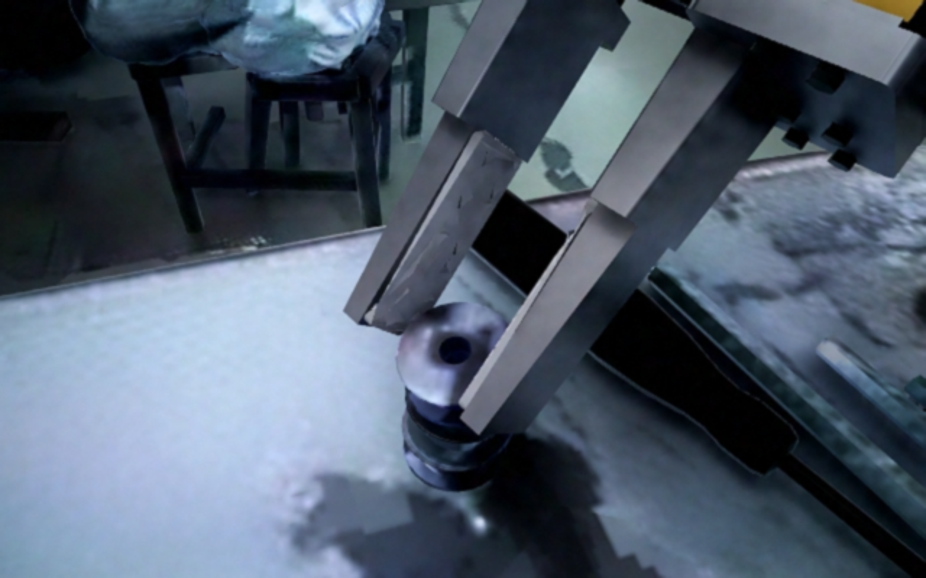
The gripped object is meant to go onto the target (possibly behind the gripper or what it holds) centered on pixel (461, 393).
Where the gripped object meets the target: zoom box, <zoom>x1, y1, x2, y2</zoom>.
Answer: <zoom>350, 280, 560, 490</zoom>
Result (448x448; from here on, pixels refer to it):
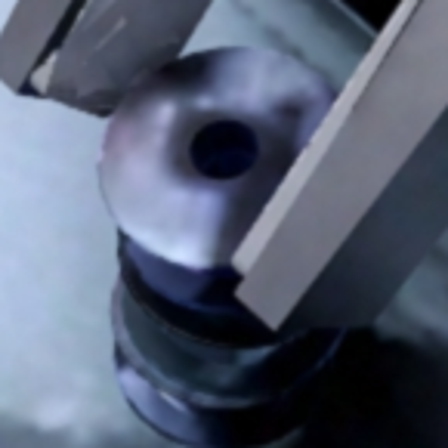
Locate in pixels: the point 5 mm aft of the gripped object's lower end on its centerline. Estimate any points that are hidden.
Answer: (230, 173)
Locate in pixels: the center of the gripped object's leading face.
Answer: (237, 202)
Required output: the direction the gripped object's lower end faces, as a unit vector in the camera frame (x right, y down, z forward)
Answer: [0.12, 0.60, 0.79]
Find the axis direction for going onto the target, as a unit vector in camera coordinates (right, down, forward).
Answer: [-0.02, 0.70, 0.72]
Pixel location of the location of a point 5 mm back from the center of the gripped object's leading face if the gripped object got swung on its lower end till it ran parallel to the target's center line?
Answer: (239, 167)
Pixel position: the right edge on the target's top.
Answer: (358, 247)
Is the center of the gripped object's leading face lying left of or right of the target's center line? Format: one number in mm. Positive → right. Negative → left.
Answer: -0.1
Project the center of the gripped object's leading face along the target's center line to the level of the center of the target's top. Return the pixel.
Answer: (236, 238)
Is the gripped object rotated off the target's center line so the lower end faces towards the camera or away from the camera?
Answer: Away
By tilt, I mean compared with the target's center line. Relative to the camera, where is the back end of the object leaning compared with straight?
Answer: Toward the camera
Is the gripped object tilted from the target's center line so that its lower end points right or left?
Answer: Right
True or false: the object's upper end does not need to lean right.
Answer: false
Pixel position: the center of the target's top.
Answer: (237, 242)
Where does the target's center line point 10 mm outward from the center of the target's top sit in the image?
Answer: (240, 174)
